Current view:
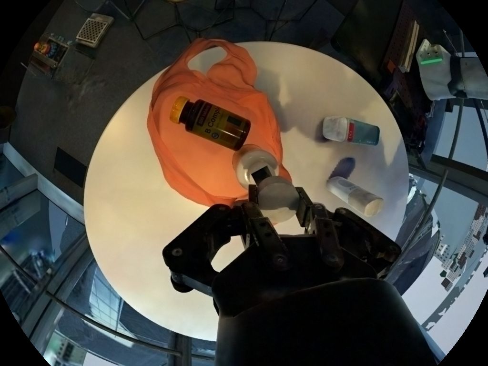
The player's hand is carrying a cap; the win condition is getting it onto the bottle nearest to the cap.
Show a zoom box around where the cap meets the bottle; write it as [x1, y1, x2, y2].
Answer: [230, 120, 330, 220]
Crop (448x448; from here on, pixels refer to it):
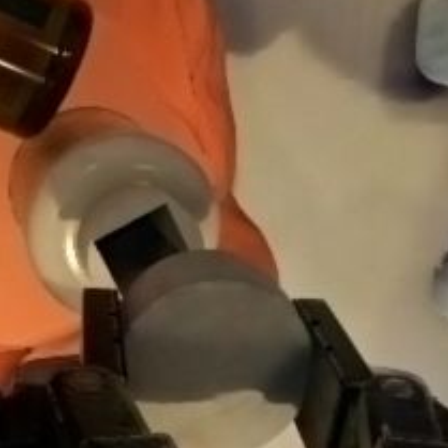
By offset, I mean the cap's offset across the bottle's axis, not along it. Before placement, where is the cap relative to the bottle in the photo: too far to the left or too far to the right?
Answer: It's too far to the right.
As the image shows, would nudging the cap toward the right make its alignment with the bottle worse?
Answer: Yes
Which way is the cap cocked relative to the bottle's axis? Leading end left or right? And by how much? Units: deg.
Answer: right, 10°
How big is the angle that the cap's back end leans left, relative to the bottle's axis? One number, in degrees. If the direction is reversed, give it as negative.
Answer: +10
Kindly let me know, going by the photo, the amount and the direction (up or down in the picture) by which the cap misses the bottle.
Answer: Down, 3.9 mm
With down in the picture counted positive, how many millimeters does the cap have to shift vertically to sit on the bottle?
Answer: -3.9 mm
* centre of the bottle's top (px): (147, 256)
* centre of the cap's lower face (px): (202, 334)
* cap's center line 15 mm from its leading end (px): (212, 367)
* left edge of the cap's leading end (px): (112, 333)
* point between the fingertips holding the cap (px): (200, 334)
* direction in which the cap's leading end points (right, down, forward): [0.02, -0.38, 0.93]
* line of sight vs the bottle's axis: 22°
